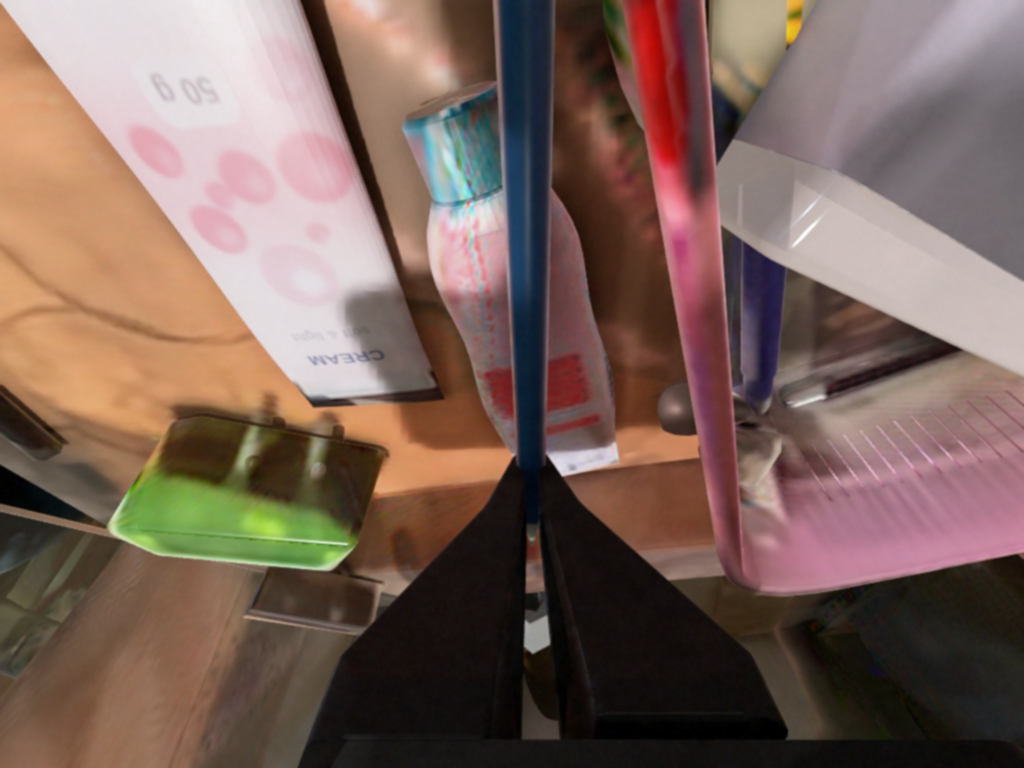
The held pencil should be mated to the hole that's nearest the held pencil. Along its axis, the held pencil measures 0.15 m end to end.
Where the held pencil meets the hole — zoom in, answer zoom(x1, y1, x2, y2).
zoom(440, 490, 610, 660)
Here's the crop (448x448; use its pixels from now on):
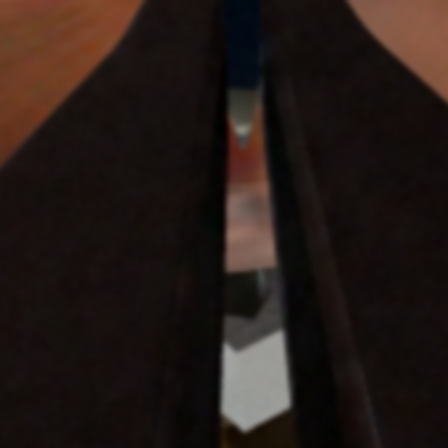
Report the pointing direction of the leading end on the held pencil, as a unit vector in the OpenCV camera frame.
[0.04, 0.79, 0.61]
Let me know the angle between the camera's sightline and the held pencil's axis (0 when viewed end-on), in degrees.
29 degrees
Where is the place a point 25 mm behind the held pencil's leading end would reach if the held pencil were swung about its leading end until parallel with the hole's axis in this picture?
(236, 43)
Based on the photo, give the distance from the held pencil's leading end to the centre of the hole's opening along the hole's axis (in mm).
54.3 mm
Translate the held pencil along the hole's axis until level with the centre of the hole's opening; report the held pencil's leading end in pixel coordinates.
(252, 299)
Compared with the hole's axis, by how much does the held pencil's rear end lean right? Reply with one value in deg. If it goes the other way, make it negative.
1
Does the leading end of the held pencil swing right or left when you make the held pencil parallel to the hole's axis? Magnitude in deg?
right, 1 degree
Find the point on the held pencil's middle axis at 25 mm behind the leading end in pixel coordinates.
(241, 32)
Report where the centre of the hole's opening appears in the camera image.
(241, 289)
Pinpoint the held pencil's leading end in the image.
(243, 146)
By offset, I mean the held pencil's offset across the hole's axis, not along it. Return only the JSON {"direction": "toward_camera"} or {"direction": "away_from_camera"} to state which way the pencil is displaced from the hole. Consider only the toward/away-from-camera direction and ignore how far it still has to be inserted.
{"direction": "toward_camera"}
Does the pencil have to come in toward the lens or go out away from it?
out
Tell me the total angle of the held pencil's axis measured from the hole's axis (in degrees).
3 degrees
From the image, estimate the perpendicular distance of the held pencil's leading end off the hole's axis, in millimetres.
2.3 mm
